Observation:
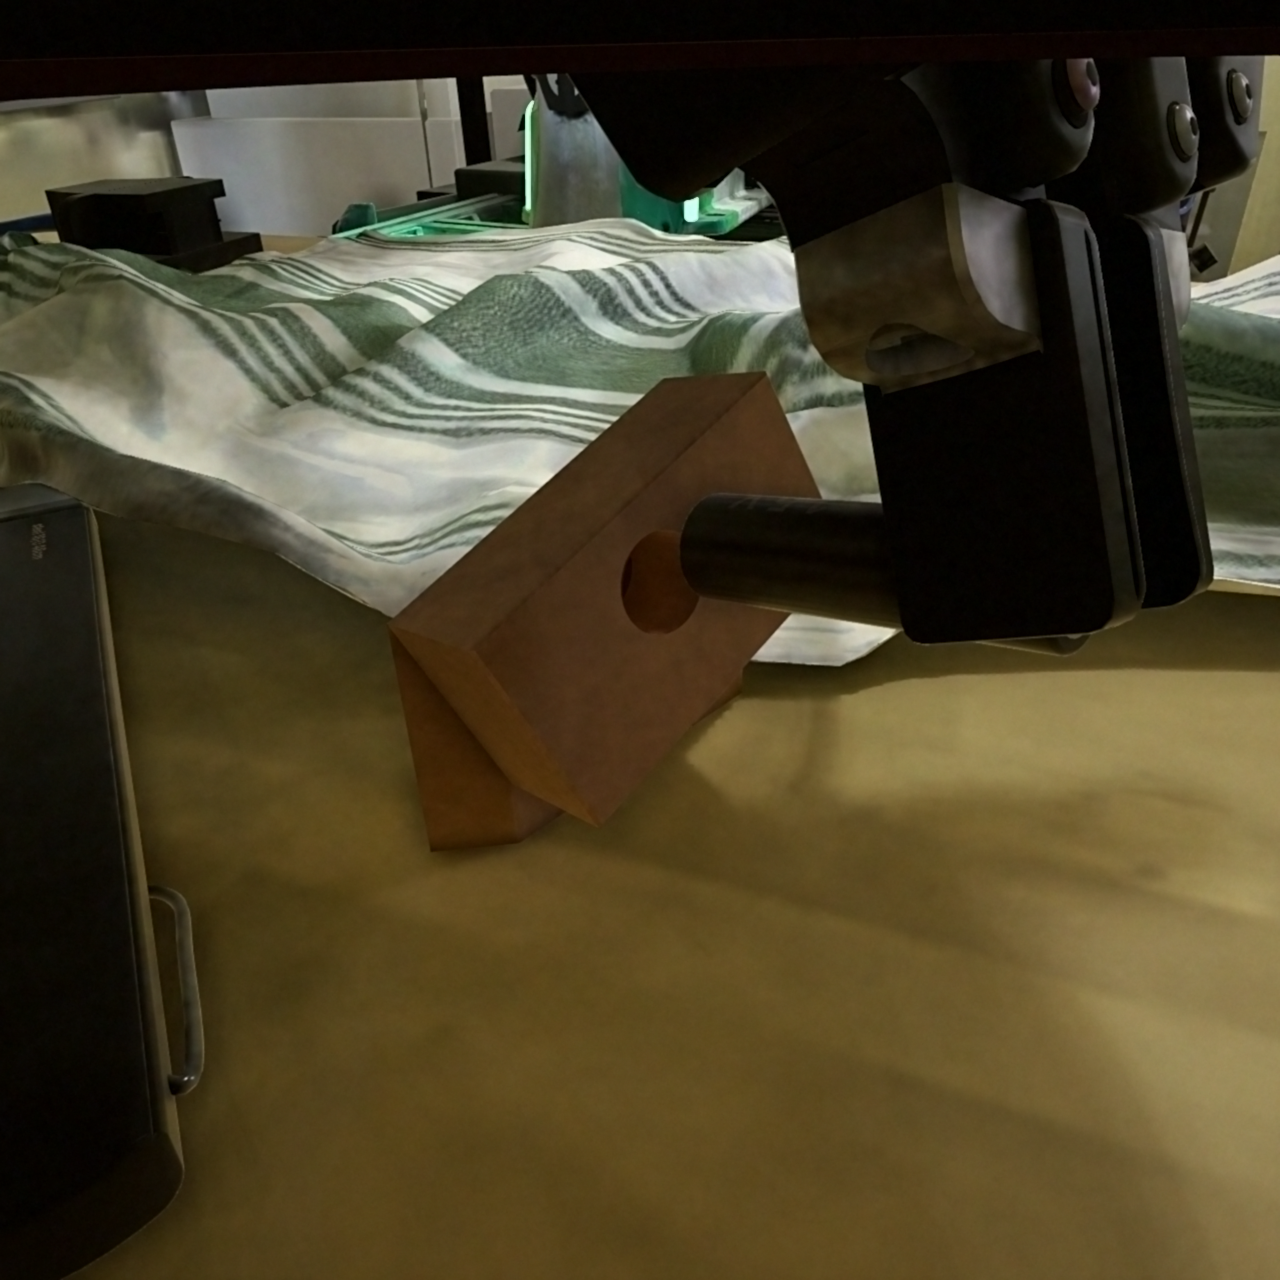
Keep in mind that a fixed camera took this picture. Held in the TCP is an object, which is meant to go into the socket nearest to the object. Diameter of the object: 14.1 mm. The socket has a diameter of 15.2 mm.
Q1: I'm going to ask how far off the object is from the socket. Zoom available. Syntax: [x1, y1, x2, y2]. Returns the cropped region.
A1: [580, 380, 980, 780]
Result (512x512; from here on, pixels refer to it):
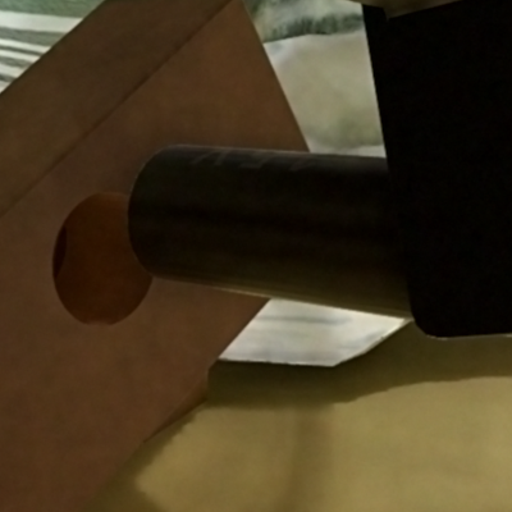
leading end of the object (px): (161, 211)
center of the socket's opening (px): (106, 259)
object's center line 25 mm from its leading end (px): (363, 234)
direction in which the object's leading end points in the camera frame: [-0.69, -0.15, 0.70]
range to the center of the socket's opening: 14.5 cm

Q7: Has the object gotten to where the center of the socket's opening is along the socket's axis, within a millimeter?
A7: no
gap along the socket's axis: 10.0 mm
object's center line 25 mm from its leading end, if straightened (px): (346, 235)
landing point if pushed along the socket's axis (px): (101, 204)

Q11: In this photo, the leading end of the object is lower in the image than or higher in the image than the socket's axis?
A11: higher

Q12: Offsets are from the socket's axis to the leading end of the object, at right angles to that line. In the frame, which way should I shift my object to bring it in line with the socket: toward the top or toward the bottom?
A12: bottom

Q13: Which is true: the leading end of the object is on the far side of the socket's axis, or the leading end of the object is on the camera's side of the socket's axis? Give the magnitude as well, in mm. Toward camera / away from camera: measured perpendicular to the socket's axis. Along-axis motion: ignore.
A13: camera's side, 1.9 mm

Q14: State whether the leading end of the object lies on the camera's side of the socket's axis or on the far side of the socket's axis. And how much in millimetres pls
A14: camera's side, 1.9 mm

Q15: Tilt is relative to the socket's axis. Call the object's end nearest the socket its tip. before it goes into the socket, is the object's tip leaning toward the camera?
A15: yes

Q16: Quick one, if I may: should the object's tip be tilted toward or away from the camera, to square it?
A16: Away
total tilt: 5.7°
